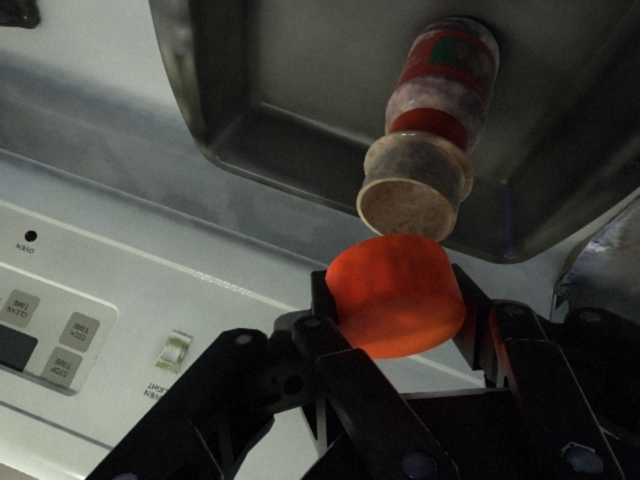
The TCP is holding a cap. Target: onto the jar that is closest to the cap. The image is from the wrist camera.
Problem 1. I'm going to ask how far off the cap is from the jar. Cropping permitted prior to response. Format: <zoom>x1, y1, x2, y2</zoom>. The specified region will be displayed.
<zoom>310, 120, 530, 340</zoom>
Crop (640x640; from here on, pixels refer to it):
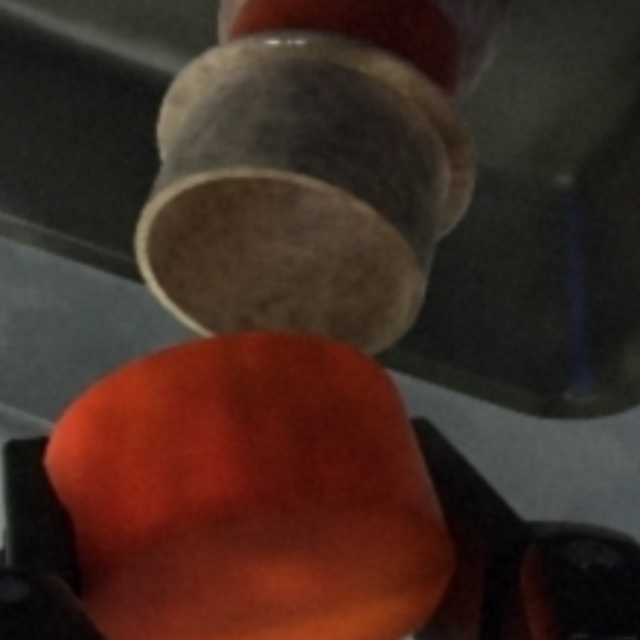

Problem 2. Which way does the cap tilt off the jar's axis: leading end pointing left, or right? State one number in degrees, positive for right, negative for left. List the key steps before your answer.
Leading end at (222, 446)
20 mm back along its center line: (256, 592)
If it were straight, that would be at (178, 589)
The difference has a component of 75.3 px right
At about 9.08 px/mm, that's 75.3 / 9.08 = 8.3 mm
Its back end leans asin(8.3 / 20) = 25° that way, so its leading end points left
Answer: -25

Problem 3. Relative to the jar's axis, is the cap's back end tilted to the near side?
Yes
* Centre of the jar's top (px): (274, 275)
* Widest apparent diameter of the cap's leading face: 364 px
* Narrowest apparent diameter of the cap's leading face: 201 px
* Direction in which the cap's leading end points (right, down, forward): [-0.10, -0.77, 0.63]
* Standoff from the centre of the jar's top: 28.1 mm
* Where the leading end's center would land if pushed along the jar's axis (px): (274, 275)
